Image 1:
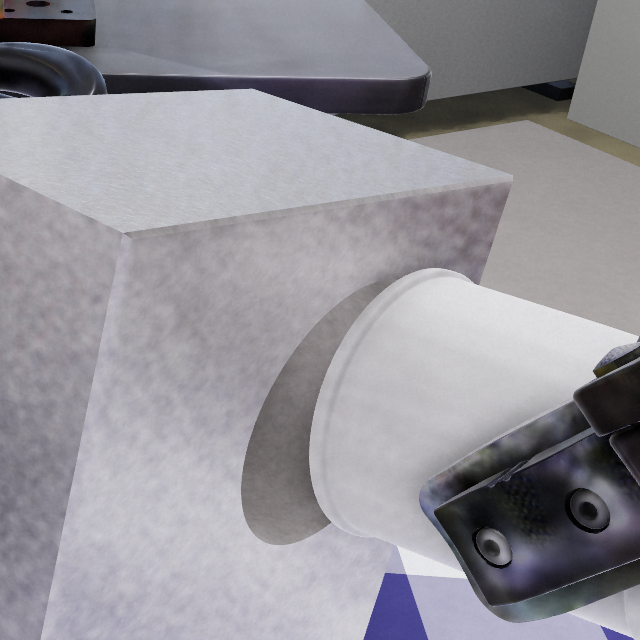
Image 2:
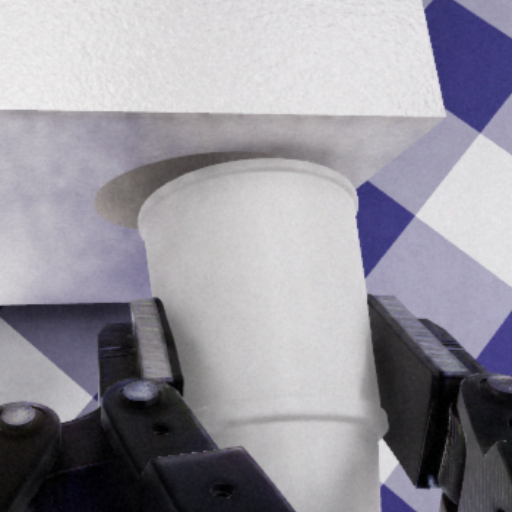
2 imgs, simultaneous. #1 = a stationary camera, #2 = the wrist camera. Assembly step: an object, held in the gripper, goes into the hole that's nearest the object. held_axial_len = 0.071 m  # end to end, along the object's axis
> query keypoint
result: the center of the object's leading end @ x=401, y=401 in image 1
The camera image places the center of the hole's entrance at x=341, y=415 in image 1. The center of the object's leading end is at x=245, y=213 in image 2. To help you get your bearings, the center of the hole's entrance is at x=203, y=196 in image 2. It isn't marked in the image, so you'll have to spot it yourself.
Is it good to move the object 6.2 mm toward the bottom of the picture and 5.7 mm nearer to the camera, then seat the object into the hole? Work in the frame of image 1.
Not yet. Tilt the object's tail end 6° toward the bottom of the picture and 7° further from the camera, pivoting on its leading end. Then make that move, and push it straight in.
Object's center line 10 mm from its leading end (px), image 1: x=457, y=422
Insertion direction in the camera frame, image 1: [-0.64, -0.38, 0.66]
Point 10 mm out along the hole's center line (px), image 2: x=208, y=239
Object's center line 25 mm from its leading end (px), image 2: x=259, y=322
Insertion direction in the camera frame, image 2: [-0.06, -0.96, 0.28]
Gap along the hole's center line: 5.2 mm
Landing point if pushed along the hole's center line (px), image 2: x=242, y=191
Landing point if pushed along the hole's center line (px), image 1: x=373, y=388

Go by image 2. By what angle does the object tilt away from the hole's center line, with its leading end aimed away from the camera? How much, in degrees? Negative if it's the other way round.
9

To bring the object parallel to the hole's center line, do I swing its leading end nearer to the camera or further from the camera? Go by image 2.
Nearer
